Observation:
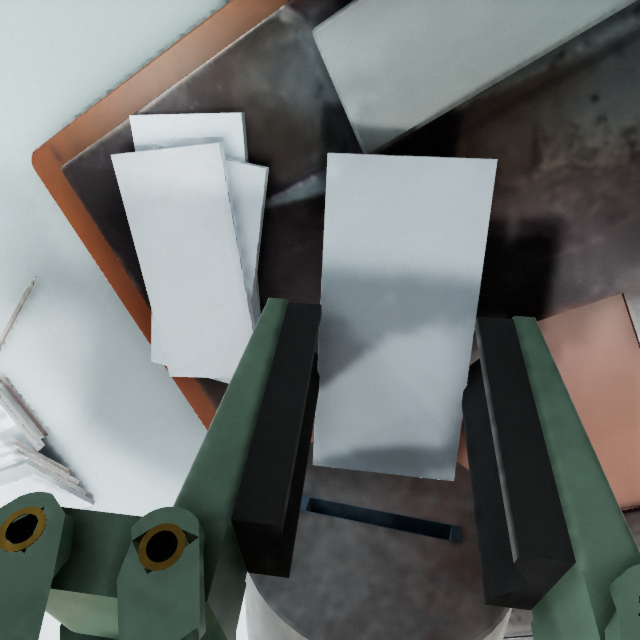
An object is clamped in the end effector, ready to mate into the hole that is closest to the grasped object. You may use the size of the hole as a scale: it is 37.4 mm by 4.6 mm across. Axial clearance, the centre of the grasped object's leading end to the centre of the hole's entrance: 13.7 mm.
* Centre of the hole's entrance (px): (377, 518)
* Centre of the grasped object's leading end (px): (382, 470)
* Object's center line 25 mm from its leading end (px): (390, 377)
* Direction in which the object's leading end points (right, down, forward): [-0.05, 0.97, 0.26]
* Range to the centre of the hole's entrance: 13.3 cm
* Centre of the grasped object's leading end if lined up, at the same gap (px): (381, 477)
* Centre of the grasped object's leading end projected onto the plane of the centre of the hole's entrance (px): (378, 511)
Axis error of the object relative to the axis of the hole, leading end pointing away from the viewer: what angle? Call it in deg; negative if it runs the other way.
-10
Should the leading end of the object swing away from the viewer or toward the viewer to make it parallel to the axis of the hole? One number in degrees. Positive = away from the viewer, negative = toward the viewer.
10
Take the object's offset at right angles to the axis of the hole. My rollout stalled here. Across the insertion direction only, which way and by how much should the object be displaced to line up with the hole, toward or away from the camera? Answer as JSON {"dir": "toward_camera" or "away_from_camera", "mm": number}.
{"dir": "toward_camera", "mm": 2.3}
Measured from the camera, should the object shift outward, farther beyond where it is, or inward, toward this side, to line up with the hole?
Inward
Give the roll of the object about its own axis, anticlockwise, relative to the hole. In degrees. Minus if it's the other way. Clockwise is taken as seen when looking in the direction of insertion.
6
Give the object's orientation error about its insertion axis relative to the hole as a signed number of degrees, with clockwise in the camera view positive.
-6°
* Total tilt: 10 degrees
